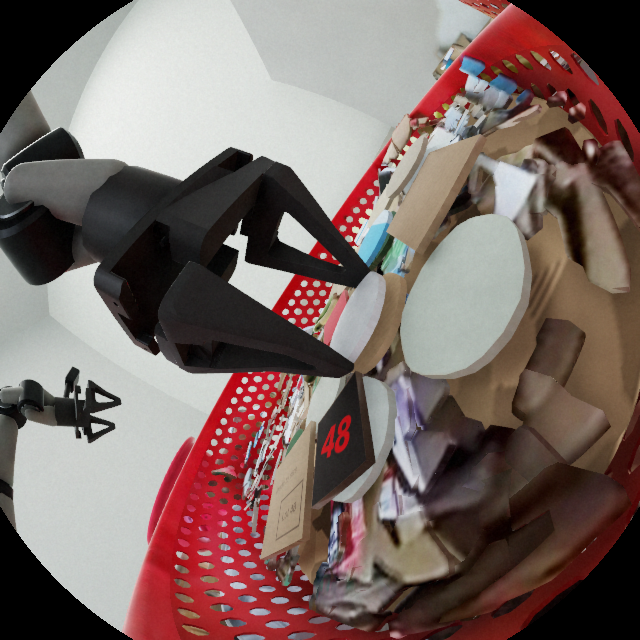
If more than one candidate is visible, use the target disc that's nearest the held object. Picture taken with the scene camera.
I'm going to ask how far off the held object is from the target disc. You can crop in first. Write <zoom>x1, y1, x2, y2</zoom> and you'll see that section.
<zoom>270, 250, 460, 440</zoom>
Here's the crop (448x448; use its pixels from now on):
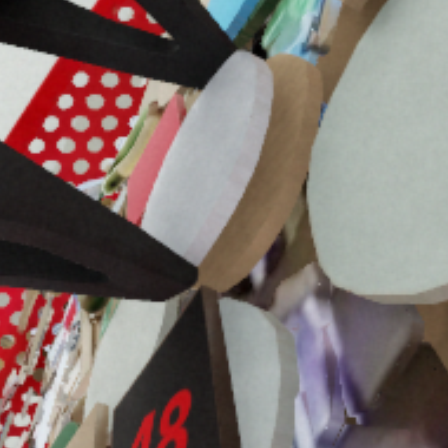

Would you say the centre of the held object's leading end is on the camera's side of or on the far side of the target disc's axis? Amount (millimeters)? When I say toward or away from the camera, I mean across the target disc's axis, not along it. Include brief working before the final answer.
Leading end at [207, 168], target disc at [233, 168]
Gap along the axis ≈ 6.3 mm
Pushed straight on, it lands at [232, 179]
Its miss has a component of 3.6 px towards the camera
Scale that way ≈ 1.46 px/mm
Offset = 3.6 / 1.46 = 2.5 mm
Answer: 2.5 mm to the camera's side

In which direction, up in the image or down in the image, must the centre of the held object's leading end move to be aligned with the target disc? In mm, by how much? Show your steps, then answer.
Leading end at [207, 168], target disc at [233, 168]
Gap along the axis ≈ 6.3 mm
Pushed straight on, it lands at [232, 179]
Its miss has a component of 10.2 px down in the image
Scale that way ≈ 4.53 px/mm
Offset = 10.2 / 4.53 = 2.3 mm
Answer: 2.3 mm up
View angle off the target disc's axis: 71°
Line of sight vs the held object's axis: 74°
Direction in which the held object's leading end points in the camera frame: [0.90, 0.41, 0.15]
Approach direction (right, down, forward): [0.90, 0.40, 0.15]
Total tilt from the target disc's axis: 0°
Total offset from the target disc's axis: 3.4 mm
